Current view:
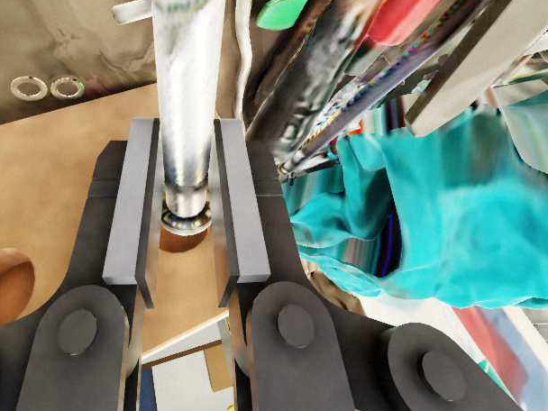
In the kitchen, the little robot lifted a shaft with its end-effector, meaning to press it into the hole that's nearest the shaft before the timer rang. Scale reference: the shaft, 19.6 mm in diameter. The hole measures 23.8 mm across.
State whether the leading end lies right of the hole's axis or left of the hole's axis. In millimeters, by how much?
Right, 3 mm
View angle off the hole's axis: 20°
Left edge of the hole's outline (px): (141, 218)
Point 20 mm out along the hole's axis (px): (175, 192)

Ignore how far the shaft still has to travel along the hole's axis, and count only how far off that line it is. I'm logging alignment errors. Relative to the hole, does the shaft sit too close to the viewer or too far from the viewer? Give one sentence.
It sits too close to the viewer.

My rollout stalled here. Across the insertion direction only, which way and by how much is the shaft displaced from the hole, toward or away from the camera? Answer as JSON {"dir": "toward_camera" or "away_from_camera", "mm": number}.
{"dir": "toward_camera", "mm": 1}

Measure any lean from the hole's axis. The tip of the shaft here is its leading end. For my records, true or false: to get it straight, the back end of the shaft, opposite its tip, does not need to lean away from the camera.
True

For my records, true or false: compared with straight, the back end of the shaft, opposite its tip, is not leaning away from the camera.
False
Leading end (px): (185, 207)
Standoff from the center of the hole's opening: 10 mm
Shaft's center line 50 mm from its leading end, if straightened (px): (185, 105)
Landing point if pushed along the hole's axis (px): (185, 218)
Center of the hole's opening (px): (176, 216)
